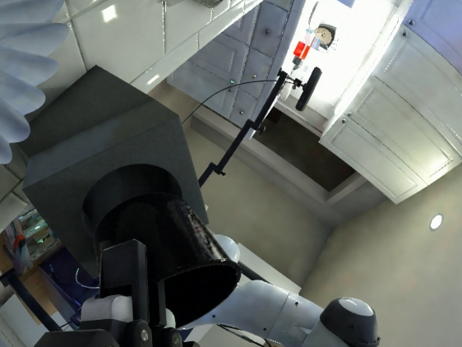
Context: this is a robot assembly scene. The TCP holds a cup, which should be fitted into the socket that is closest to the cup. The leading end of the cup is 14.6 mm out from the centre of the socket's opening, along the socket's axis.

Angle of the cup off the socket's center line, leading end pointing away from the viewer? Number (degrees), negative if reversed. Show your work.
If it were straight, the cup would be seen about 45° from end-on
It's seen about 50° from end-on
Its rear end leans 50 - 45 = 5° away from the viewer, so its leading end points toward the viewer
Final answer: -5
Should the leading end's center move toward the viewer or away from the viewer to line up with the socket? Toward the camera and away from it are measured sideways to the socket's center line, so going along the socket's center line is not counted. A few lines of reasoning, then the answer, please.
Leading end at [143, 231], socket at [134, 210]
Gap along the axis ≈ 14.6 mm
Pushed straight in, it lands at [138, 218]
Its miss has a component of 8.4 px away from the viewer
Scale that way ≈ 1.06 px/mm
Offset = 8.4 / 1.06 = 7.9 mm
Final answer: Toward
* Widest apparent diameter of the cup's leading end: 100 px
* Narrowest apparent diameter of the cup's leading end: 65 px
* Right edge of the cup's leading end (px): [189, 210]
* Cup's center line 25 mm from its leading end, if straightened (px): [155, 256]
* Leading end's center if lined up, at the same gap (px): [139, 223]
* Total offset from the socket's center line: 7.9 mm
